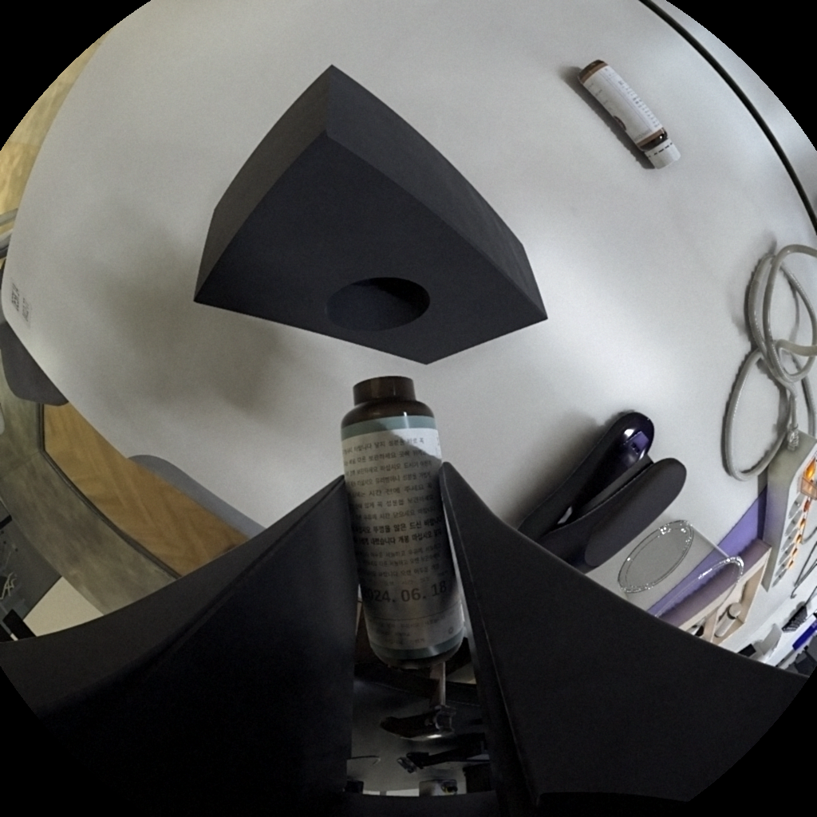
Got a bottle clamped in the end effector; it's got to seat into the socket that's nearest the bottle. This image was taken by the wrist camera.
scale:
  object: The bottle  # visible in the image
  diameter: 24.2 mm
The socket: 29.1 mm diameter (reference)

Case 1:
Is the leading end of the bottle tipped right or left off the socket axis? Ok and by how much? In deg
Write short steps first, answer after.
Leading end at [383, 386]
50 mm back along its center line: [408, 581]
If it were straight, that would be at [408, 580]
The difference has a component of 0.0 px left
At about 4.05 px/mm, that's 0.0 / 4.05 = 0.0 mm
Its tail end leans asin(0.0 / 50) = 0° that way
Answer: 0 degrees
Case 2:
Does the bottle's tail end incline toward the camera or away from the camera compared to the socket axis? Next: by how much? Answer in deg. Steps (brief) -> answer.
If it were straight, the bottle would be seen about 73° from end-on
It's seen about 73° from end-on
Its tail end leans 73 - 73 = 0°
Answer: 0 degrees
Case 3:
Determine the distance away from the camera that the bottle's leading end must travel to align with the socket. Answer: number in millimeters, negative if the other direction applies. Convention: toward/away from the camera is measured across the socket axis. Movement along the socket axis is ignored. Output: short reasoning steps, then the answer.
Leading end at [383, 386], socket at [377, 307]
Gap along the axis ≈ 22.3 mm
Pushed straight in, it lands at [374, 311]
Its miss has a component of 2.9 px away from the camera
Scale that way ≈ 1.76 px/mm
Offset = 2.9 / 1.76 = 1.6 mm
Answer: -1.6
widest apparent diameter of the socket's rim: 105 px
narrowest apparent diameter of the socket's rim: 53 px
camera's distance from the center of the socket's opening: 9.3 cm
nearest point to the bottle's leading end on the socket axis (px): [386, 384]
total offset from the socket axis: 1.9 mm
